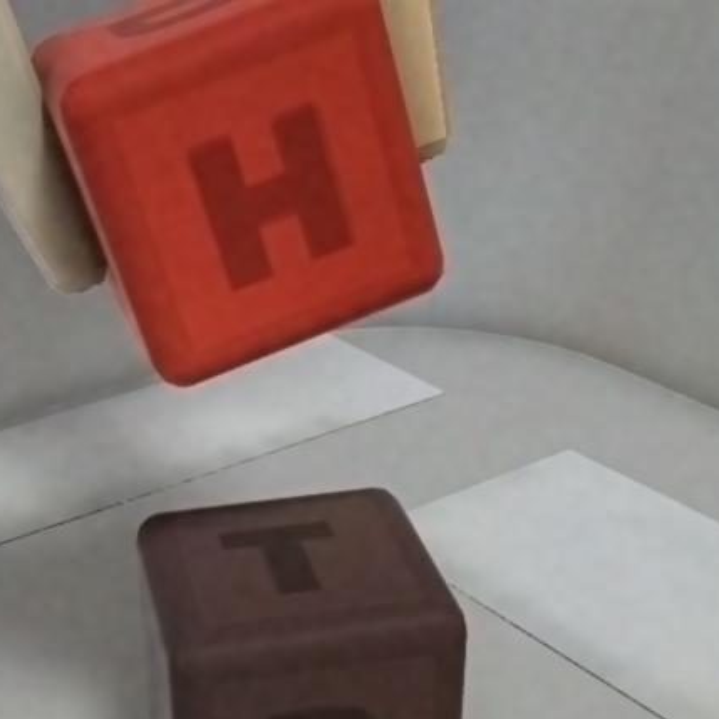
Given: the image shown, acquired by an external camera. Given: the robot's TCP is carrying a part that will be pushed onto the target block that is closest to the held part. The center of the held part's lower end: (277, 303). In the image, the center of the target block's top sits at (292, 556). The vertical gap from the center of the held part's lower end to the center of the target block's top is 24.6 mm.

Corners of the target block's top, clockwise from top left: (139, 508), (389, 479), (465, 611), (177, 648)
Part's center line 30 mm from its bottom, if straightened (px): (271, 36)
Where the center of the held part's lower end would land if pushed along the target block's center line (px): (280, 487)
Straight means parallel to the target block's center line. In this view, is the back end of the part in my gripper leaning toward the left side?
Yes
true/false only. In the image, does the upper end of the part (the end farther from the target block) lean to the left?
true
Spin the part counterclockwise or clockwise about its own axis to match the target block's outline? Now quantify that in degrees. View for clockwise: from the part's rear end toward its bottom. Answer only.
Clockwise, 3.0°
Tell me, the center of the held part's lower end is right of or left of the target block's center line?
Left
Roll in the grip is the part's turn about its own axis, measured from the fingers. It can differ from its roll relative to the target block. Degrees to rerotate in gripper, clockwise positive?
+1.5°
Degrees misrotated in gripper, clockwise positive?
-1.5°
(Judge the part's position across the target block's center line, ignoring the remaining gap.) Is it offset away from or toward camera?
Away
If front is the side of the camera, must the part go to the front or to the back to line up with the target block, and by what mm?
To the front, 17 mm.
